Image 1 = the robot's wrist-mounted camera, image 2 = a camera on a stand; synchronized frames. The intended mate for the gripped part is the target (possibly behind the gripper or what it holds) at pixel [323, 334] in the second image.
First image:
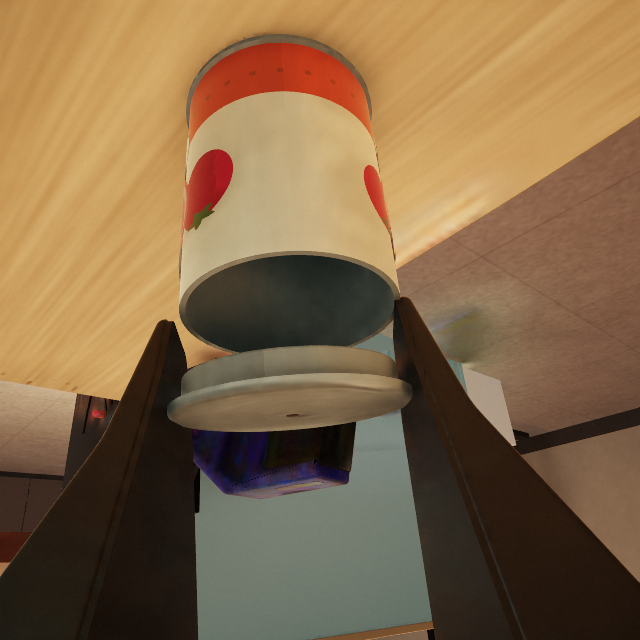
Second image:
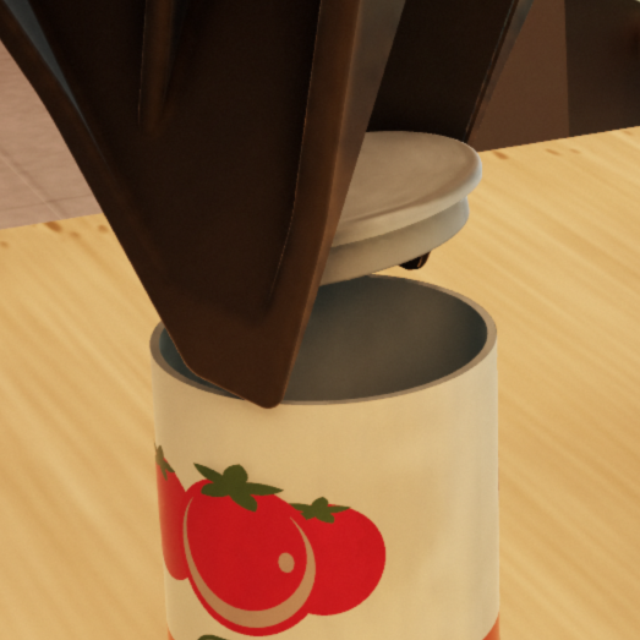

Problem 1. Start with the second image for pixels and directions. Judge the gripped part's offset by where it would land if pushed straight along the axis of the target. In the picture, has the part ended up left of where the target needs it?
Yes

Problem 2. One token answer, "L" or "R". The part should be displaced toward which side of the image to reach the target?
R

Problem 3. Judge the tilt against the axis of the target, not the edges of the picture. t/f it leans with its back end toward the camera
false

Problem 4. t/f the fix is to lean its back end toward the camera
true

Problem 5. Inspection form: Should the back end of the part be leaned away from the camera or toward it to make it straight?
The back end should be leaned 3.1° toward the camera.

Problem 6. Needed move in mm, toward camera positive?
1.9 mm

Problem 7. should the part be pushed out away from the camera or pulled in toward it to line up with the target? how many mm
pulled in toward the camera, 1.9 mm

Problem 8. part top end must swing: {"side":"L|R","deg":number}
{"side":"R","deg":7.6}
